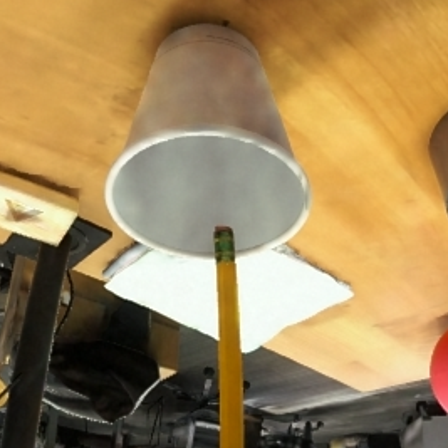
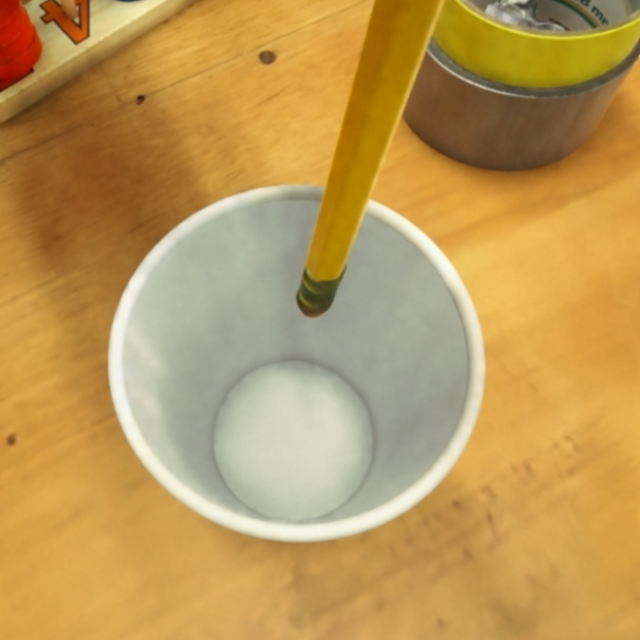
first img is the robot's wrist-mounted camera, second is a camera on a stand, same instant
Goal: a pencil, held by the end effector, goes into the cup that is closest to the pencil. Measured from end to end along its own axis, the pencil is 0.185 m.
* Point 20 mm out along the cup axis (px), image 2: (288, 305)
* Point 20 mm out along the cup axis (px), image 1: (206, 243)
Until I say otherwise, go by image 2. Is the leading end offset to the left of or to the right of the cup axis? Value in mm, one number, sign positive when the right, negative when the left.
5
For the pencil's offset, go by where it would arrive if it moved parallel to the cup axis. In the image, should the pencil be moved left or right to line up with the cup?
Left
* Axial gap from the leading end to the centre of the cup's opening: 8 mm
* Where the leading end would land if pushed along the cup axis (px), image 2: (312, 319)
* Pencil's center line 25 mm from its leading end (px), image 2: (331, 250)
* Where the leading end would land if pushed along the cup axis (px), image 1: (223, 211)
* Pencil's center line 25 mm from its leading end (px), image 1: (226, 279)
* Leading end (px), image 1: (223, 226)
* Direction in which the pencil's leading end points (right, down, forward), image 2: [0.00, 0.46, 0.89]
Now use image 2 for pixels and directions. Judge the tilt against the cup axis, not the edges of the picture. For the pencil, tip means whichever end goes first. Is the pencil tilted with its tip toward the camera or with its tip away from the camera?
It's tilted 2° with its tip toward the camera.
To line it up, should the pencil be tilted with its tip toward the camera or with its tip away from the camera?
Tilt it 2° with its tip away from the camera.
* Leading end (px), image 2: (313, 305)
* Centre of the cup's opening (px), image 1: (207, 206)
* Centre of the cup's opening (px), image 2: (289, 339)
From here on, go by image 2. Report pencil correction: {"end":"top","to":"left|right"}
{"end":"top","to":"left"}
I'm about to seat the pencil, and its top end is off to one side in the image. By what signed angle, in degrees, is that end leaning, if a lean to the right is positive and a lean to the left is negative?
7°
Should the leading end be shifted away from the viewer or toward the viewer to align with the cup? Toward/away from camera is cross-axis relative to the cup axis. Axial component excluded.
Toward
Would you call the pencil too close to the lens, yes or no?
No
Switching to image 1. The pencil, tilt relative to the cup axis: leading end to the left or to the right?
Left
